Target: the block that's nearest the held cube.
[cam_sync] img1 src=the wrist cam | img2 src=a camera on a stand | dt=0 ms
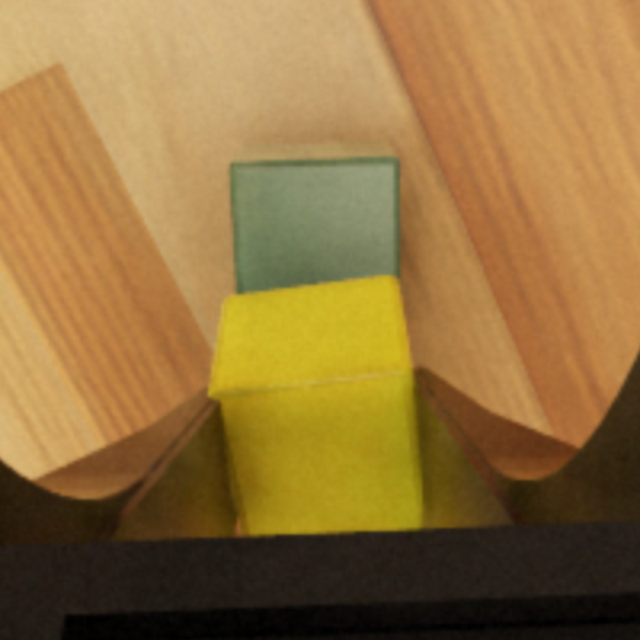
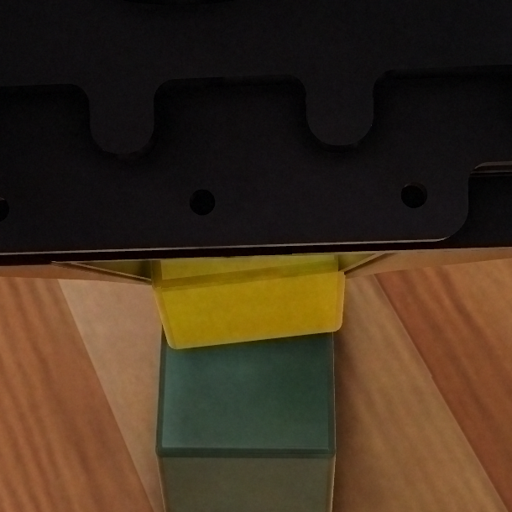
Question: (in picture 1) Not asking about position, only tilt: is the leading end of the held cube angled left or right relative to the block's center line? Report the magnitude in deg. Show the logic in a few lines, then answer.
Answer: Leading end at [322, 360]
20 mm back along its center line: [323, 429]
If it were straight, that would be at [323, 401]
The difference has a component of 1.9 px left
At about 6.65 px/mm, that's 1.9 / 6.65 = 0.3 mm
Its rear end leans asin(0.3 / 20) = 1° that way, so its leading end points right
So: 1 degree right
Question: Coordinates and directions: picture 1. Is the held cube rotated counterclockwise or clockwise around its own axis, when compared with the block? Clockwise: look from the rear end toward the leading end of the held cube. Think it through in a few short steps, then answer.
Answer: Across its leading end, its midline runs from [238, 370] to [406, 349]
Matched to the block, that would run from [237, 362] to [406, 358]
So it's rolled about 6° counterclockwise
So: Counterclockwise
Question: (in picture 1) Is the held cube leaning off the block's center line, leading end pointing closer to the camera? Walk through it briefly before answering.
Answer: If it were straight, the held cube would be seen about 18° from end-on
It's seen about 32° from end-on
Its rear end leans 32 - 18 = 14° farther from the camera, so its leading end points closer to the camera
So: Yes
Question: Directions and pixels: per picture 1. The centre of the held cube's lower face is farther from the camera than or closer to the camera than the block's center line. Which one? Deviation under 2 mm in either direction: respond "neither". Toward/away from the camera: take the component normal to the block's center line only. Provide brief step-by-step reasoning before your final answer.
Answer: Picture 1: leading end at [322, 360], block at [319, 327]
Picture 2: leading end at [245, 258], block at [246, 300]
Let g be the gap along the axis, d the offset away from picture 1's camera, and s the offset to the right in picture 1
s ≈ 0.2 mm
In picture 1 it looks 5.6 mm out along the axis: 0.28 g + 0.96 d = 5.6
In picture 2 it looks 7.0 mm out along the axis: 0.56 g - 0.83 d - 0.03 s = 7.0
Solving: g = 14.8 mm, d = 1.5 mm
So: neither
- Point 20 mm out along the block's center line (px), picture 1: [321, 361]
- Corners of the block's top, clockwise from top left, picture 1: [227, 162], [401, 156], [404, 477], [245, 483]
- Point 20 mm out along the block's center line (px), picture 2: [244, 233]
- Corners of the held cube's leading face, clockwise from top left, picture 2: [153, 188], [319, 168], [342, 332], [169, 352]
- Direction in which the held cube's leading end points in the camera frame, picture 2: [0.11, 0.33, 0.94]
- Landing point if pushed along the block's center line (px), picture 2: [247, 307]
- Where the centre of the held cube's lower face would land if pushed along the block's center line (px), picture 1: [320, 335]
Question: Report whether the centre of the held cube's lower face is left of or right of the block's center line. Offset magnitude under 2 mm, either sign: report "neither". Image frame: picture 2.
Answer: neither
